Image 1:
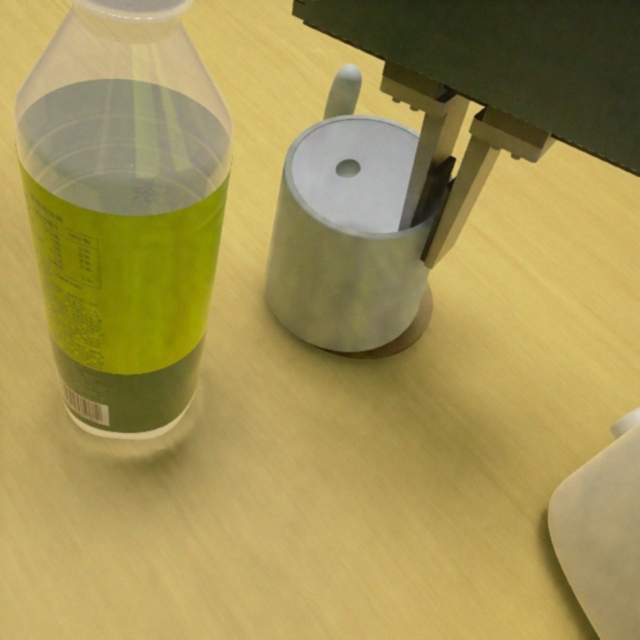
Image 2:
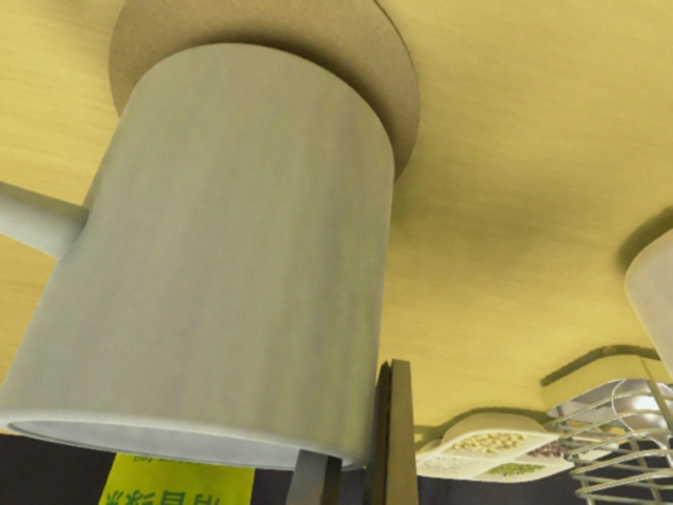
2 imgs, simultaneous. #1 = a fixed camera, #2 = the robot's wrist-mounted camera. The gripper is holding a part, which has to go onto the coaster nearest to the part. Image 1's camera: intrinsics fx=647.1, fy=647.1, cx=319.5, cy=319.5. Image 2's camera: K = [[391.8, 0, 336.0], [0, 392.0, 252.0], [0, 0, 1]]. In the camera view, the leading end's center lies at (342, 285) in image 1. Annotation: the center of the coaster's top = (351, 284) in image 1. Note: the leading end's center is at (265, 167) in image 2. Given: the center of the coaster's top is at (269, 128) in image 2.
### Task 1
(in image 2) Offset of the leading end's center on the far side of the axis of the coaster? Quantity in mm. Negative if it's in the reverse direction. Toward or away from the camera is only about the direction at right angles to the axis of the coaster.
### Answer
10.5
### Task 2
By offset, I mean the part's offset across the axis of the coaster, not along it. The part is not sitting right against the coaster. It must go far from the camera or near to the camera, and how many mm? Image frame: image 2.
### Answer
Near to the camera, by 10.5 mm.
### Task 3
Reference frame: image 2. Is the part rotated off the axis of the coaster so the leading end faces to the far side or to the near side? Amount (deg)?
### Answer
near side, 8°
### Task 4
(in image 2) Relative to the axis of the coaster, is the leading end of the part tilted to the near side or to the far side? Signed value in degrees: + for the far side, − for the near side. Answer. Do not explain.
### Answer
-8
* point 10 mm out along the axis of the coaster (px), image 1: (356, 273)
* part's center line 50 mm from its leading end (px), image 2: (233, 296)
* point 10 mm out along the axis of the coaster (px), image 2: (264, 146)
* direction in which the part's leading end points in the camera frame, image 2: [0.08, -0.84, 0.54]
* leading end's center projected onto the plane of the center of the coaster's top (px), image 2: (268, 154)
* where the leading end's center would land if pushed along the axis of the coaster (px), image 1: (339, 292)
